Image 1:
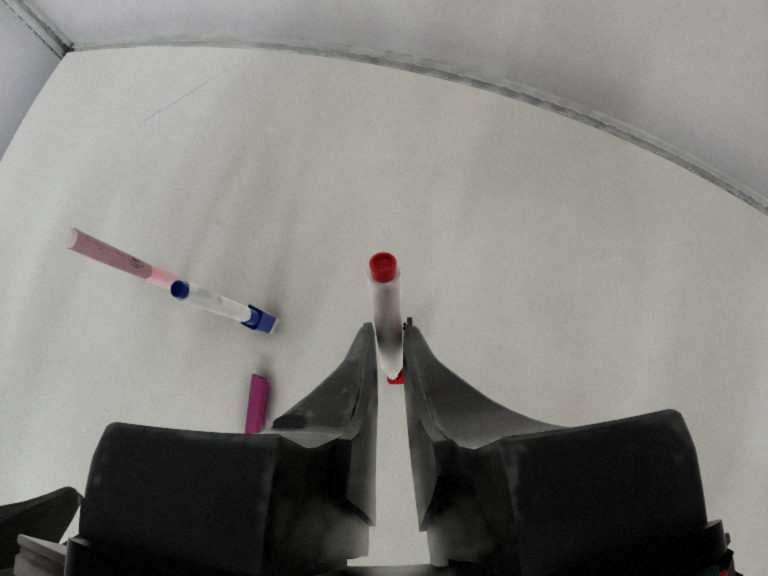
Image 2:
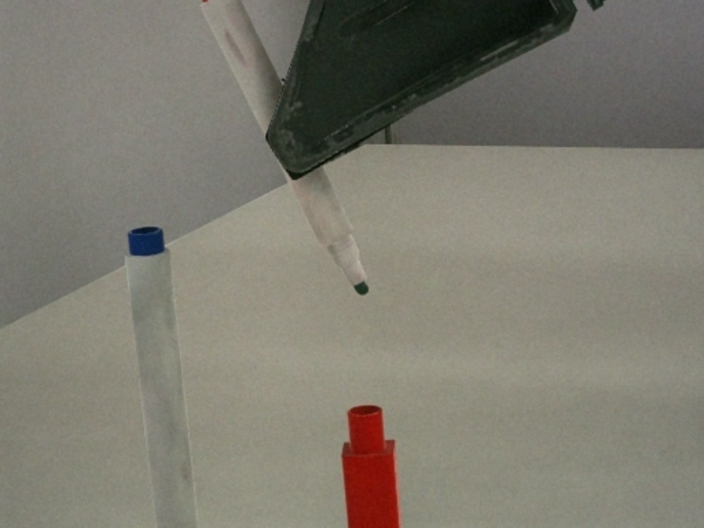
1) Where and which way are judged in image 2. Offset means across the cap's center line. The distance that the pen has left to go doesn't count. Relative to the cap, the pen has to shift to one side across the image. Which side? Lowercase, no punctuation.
left

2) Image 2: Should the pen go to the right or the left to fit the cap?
It should go to the left.

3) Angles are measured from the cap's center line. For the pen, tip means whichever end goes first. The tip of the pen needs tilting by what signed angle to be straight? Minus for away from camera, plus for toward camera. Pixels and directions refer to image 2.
-4.9°

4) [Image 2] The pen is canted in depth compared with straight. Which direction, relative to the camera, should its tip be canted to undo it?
Away from the camera

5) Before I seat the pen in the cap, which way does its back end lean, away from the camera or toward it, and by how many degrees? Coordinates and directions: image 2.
Away from the camera, by 4.9 degrees.

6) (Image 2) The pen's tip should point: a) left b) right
a

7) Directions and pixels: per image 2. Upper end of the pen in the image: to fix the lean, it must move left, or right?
right
